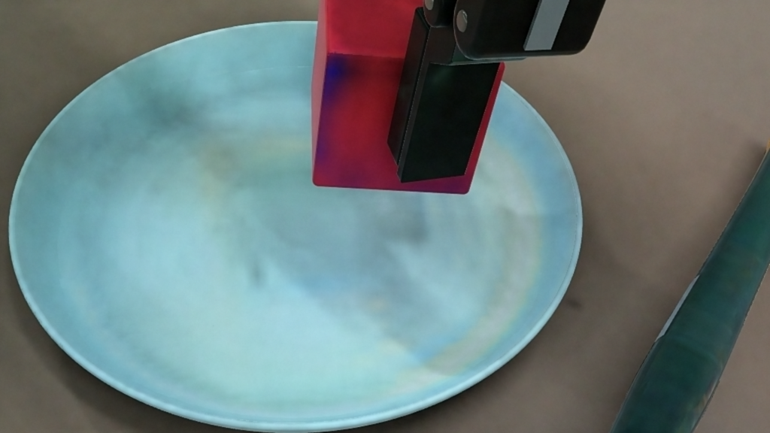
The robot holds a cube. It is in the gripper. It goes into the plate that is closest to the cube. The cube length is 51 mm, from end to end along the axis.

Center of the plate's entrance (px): [302, 180]
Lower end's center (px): [386, 139]
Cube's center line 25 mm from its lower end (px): [397, 78]
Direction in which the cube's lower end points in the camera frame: [-0.14, 0.69, 0.71]
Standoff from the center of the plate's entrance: 11 mm
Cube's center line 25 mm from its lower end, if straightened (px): [390, 78]
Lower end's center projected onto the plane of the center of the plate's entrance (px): [384, 164]
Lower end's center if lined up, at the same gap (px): [302, 155]

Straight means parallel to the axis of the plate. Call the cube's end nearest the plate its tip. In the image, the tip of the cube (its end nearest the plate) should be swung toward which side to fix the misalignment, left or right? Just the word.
right

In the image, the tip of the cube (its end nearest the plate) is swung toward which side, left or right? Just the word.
left

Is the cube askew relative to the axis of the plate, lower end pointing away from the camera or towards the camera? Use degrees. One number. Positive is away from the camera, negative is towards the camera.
0

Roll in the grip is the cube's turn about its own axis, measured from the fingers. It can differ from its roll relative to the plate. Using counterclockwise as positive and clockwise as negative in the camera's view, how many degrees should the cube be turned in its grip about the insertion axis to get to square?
+13°

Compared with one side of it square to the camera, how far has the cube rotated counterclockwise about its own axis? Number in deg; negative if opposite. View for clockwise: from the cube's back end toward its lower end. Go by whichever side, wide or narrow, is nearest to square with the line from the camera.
11

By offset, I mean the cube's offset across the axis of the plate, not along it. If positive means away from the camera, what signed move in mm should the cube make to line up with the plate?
-9 mm

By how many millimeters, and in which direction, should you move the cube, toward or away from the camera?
9 mm toward the camera

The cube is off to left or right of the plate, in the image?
Right

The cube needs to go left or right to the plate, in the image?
Left
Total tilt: 5 degrees
